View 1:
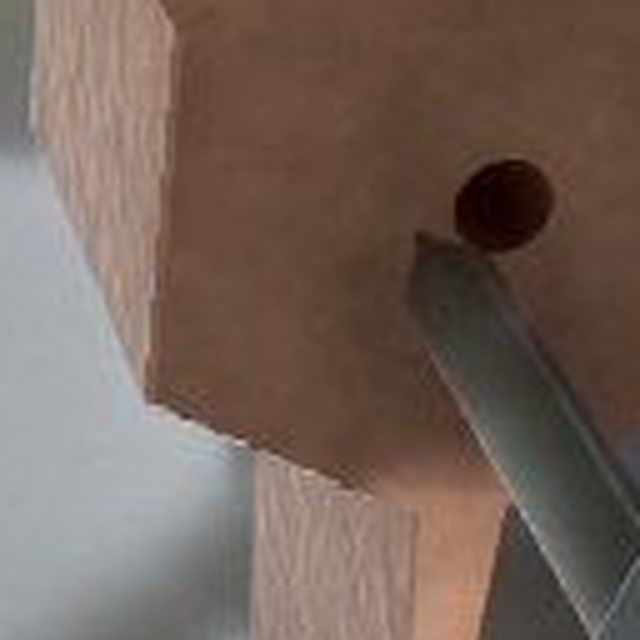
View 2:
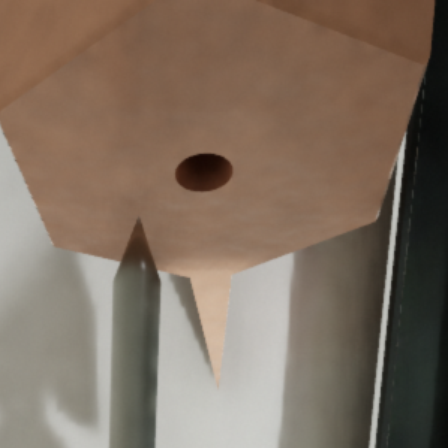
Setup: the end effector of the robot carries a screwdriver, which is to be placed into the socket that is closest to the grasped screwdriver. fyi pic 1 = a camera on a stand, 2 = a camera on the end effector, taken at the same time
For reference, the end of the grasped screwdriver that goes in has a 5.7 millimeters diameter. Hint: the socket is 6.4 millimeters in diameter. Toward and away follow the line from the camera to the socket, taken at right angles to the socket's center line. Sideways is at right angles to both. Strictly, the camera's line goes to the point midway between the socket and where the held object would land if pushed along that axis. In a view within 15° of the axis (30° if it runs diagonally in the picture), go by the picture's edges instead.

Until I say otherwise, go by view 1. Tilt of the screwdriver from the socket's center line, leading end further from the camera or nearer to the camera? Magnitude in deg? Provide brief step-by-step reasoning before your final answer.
Leading end at (416, 230)
30 mm back along its center line: (600, 537)
If it were straight, that would be at (607, 518)
The difference has a component of 10.6 px further from the camera
At about 15.9 px/mm, that's 10.6 / 15.9 = 0.7 mm
Its tail end leans asin(0.7 / 30) = 1° that way, so its leading end points nearer to the camera
=> 1° nearer
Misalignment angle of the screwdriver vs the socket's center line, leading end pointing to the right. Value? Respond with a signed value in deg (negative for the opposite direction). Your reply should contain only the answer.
+1
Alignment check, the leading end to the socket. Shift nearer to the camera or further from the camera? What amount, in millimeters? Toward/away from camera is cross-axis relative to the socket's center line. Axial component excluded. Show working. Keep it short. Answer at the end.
View 1: leading end at (416, 230), socket at (503, 206)
View 2: leading end at (138, 215), socket at (203, 173)
Let g be the gap along the axis, d the offset away from view 1's camera, and s the offset to the right in view 1
s ≈ -5.0 mm
In view 1 it looks -1.9 mm out along the axis: 0.56 g + 0.83 d + 0.02 s = -1.9
In view 2 it looks 3.4 mm out along the axis: 0.85 g + 0.39 d - 0.34 s = 3.4
Solving: g = 4.3 mm, d = -5.1 mm
=> 5.1 mm further
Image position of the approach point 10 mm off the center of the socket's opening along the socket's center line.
(562, 285)
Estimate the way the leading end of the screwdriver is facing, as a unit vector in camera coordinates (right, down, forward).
[-0.40, -0.42, 0.82]
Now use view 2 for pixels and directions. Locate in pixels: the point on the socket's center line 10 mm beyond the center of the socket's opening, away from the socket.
(199, 270)
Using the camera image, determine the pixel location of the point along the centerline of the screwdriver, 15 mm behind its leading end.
(133, 358)
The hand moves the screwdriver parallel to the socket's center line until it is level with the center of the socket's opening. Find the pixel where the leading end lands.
(140, 173)
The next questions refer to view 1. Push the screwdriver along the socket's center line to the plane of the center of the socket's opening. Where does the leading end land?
(394, 197)
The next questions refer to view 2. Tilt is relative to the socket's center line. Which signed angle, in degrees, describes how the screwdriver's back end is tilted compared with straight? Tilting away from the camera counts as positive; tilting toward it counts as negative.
+2°
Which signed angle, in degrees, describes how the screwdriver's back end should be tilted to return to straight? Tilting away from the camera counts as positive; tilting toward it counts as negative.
-2°
